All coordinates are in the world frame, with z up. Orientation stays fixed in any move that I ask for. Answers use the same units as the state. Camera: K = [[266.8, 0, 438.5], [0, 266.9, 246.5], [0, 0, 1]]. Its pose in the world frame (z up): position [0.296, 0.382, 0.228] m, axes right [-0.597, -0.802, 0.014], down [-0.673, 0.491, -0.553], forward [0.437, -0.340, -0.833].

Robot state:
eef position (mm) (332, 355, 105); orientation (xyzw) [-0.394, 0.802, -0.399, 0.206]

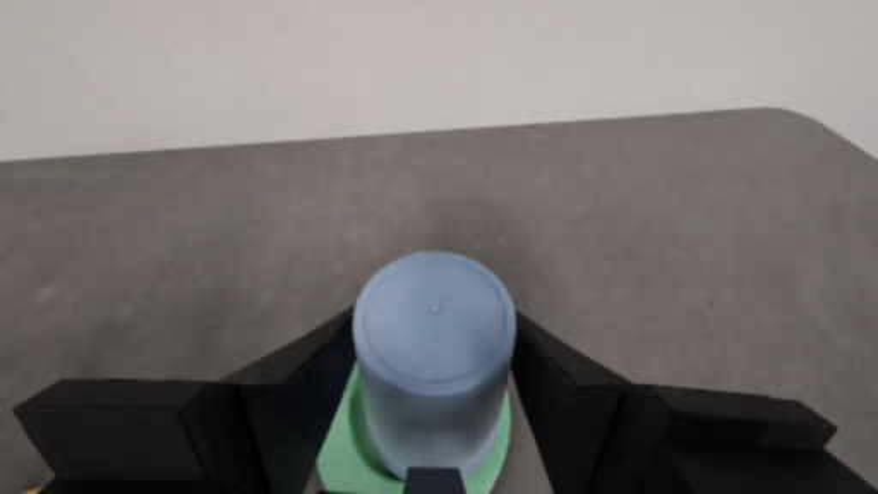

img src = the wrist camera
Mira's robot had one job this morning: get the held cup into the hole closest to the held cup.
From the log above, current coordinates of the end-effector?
(332, 355, 105)
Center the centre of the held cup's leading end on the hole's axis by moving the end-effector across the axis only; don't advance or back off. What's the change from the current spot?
(8, 12, 0)
